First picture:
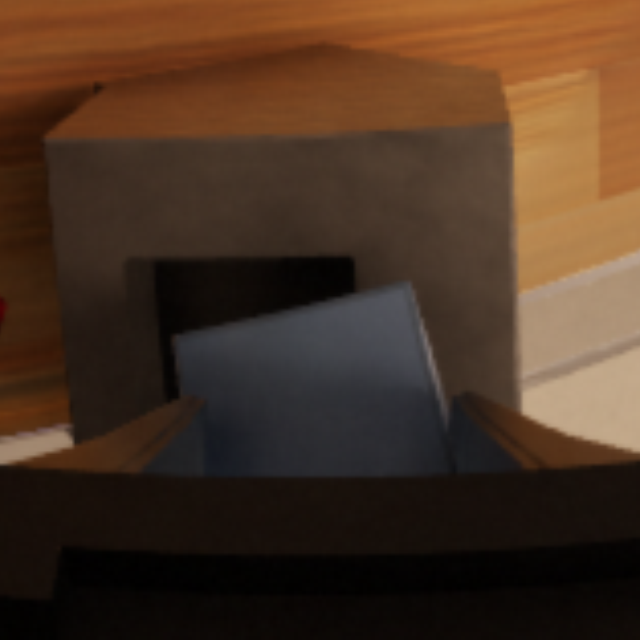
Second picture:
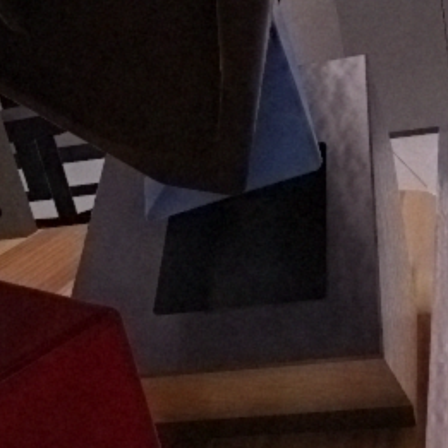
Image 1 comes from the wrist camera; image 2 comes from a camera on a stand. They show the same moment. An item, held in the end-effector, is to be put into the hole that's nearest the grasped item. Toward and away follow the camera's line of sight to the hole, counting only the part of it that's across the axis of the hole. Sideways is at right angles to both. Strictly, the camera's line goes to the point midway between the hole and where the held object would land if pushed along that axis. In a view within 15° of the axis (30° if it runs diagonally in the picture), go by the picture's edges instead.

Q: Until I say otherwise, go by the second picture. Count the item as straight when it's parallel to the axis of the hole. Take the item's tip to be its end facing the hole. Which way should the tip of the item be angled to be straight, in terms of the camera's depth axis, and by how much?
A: Away from the camera, 2°

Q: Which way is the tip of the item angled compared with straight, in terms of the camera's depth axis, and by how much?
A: Toward the camera, 2°

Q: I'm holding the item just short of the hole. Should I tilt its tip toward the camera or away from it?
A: Away from the camera.

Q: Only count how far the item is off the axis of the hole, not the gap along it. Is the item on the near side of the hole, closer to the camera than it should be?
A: No

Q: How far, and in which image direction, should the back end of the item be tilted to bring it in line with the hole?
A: 2° to the left

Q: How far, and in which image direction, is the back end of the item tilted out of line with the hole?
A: 2° to the right

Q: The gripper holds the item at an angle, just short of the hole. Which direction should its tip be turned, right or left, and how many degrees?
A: Right, 2 degrees

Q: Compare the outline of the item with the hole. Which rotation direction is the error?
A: Counterclockwise

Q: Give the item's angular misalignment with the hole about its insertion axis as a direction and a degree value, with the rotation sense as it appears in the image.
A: anticlockwise 12 deg

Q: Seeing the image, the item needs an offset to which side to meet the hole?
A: The left

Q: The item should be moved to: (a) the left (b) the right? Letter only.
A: a
